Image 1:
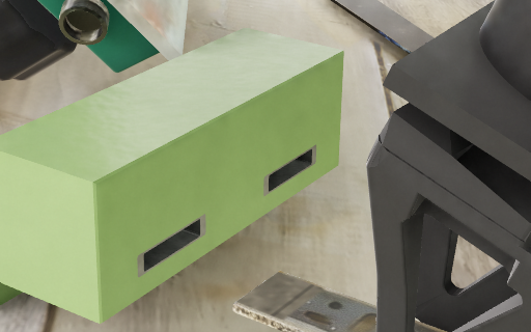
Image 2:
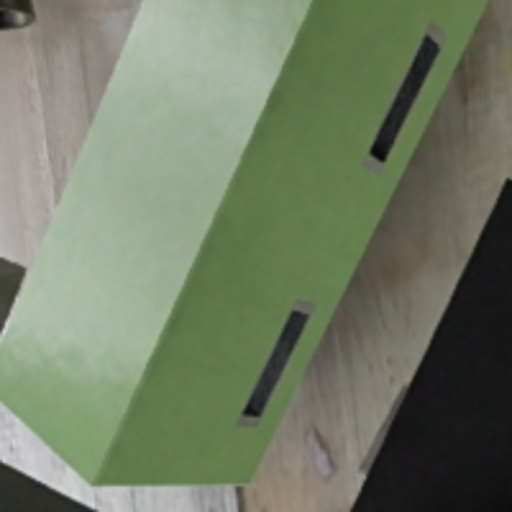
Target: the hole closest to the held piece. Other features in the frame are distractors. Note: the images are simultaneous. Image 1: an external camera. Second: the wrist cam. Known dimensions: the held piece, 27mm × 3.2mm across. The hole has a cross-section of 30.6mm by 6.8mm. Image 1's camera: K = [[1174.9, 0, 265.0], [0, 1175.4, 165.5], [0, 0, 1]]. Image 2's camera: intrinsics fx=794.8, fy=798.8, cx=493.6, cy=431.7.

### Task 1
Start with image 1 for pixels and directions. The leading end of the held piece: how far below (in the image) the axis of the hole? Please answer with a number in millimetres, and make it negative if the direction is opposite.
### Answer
5
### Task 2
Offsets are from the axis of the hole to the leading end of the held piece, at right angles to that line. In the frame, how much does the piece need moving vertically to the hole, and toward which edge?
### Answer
5 mm, toward the top edge
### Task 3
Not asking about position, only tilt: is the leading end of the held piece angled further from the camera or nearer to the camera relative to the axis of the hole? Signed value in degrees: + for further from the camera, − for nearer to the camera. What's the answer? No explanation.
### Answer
0
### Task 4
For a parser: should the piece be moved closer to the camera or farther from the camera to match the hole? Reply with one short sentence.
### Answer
It should be moved closer to the camera.
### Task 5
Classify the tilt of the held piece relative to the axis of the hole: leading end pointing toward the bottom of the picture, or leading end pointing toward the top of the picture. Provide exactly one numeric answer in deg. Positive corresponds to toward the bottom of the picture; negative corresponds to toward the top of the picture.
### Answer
-1
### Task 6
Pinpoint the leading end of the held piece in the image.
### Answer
(256, 290)
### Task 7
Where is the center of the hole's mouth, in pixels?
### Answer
(172, 244)
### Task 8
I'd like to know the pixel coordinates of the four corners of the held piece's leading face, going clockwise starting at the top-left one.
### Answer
(232, 303), (279, 269), (279, 278), (232, 312)
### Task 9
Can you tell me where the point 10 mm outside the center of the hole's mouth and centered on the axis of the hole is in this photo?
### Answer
(196, 253)
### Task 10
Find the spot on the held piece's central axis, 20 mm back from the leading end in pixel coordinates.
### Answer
(308, 310)
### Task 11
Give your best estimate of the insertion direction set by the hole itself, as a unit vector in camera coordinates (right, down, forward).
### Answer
[-0.83, -0.25, 0.50]
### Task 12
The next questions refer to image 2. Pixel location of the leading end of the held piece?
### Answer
(383, 426)
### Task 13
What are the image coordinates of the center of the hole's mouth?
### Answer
(275, 364)
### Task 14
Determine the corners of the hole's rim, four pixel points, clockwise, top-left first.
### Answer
(292, 309), (310, 314), (259, 417), (241, 415)
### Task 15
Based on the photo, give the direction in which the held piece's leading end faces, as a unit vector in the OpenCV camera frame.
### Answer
[-0.77, -0.51, 0.38]
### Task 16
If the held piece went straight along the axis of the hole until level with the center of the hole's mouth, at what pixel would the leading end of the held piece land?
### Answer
(295, 364)
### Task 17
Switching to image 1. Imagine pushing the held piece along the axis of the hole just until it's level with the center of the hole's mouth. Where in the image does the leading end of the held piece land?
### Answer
(175, 260)
